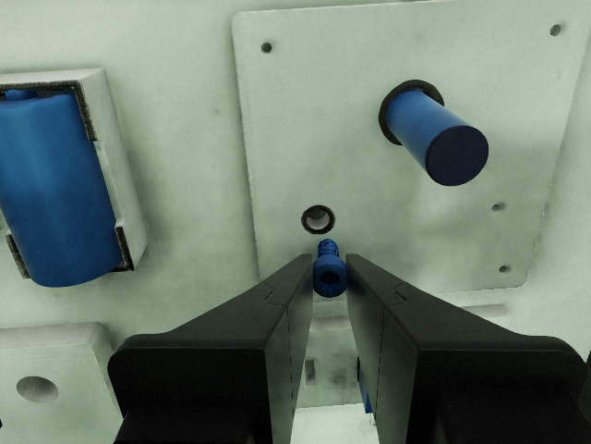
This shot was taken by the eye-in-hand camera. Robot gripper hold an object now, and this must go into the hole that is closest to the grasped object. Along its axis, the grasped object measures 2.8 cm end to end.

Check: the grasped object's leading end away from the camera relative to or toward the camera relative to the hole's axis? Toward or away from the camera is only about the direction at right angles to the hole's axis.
away
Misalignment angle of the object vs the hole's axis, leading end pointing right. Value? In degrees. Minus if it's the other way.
3
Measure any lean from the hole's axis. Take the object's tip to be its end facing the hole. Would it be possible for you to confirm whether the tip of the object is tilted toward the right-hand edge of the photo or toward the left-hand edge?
It is tilted toward the right-hand edge.
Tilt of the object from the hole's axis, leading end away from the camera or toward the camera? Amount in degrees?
away, 10 degrees
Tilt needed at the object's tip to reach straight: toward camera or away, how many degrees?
Toward, 10°
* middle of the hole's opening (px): (318, 220)
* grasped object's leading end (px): (327, 248)
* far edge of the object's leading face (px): (329, 257)
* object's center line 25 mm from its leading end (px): (329, 277)
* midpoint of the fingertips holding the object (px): (332, 262)
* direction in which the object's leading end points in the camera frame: [0.05, -0.33, 0.94]
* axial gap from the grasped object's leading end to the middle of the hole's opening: 1.7 mm
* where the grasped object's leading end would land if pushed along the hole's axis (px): (327, 245)
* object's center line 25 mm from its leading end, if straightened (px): (336, 288)
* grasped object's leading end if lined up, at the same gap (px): (318, 222)
